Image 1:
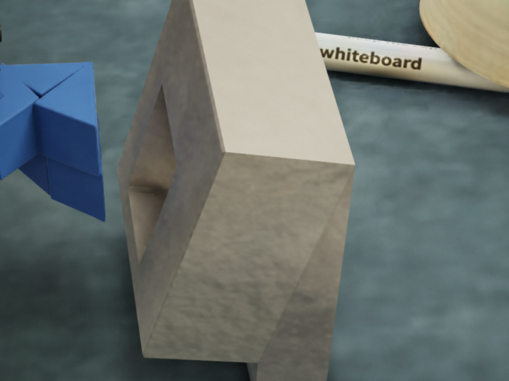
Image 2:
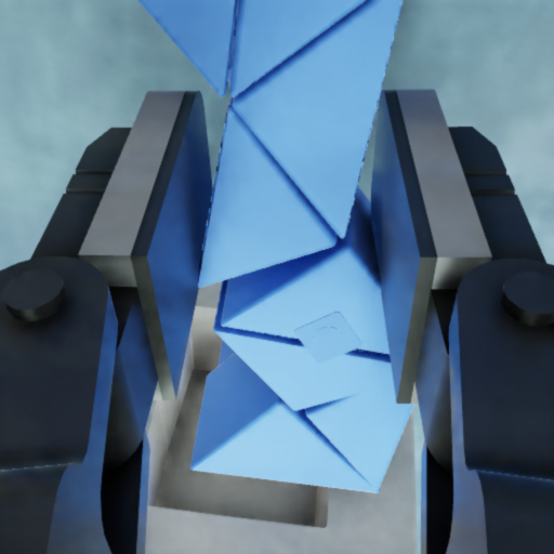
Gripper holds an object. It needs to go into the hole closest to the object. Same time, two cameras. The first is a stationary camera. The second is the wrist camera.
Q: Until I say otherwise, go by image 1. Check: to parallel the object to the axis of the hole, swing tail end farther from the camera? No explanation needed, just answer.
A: No
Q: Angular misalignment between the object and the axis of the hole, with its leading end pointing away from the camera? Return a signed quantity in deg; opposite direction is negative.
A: -12
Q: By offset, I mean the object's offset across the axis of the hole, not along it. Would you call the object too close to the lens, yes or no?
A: No
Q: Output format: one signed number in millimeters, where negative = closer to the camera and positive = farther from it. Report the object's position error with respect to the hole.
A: 4.0
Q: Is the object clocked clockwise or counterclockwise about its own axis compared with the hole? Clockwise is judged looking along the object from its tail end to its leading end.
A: Counterclockwise
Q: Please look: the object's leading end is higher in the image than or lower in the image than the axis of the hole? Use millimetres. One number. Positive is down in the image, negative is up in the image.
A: -10.4
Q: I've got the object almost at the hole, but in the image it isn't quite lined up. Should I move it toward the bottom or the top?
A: bottom
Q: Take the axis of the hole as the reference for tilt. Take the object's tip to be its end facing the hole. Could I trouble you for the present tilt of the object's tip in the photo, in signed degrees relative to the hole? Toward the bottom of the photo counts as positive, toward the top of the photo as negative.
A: -10°
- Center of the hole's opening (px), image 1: (150, 177)
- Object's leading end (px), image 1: (101, 141)
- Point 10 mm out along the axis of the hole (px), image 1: (122, 174)
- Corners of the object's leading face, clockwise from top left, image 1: (94, 59), (100, 122), (107, 222), (101, 159)
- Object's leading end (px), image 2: (293, 390)
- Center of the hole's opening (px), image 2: (245, 404)
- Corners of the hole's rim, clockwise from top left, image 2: (179, 304), (338, 323), (326, 528), (130, 504)
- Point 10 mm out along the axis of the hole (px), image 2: (246, 382)
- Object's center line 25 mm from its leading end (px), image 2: (310, 293)
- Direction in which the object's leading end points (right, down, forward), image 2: [-0.11, 0.80, 0.59]
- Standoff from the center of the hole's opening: 17.5 mm
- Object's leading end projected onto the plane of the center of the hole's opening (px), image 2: (287, 428)
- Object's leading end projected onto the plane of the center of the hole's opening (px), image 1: (150, 146)
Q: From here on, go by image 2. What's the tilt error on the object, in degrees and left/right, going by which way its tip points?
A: 2° left
